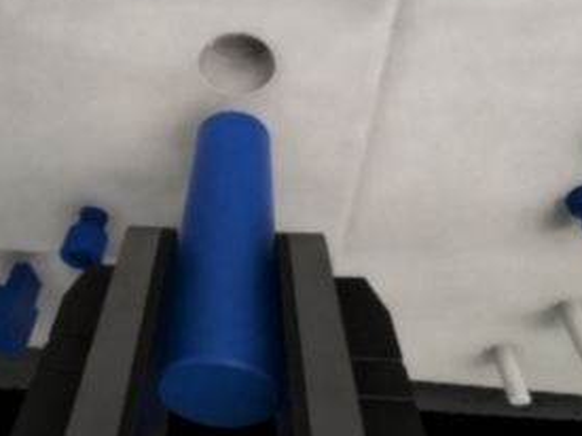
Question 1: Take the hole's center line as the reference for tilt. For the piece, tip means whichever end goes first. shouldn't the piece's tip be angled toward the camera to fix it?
yes

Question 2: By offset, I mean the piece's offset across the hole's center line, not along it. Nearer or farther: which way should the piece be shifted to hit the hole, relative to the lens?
Nearer
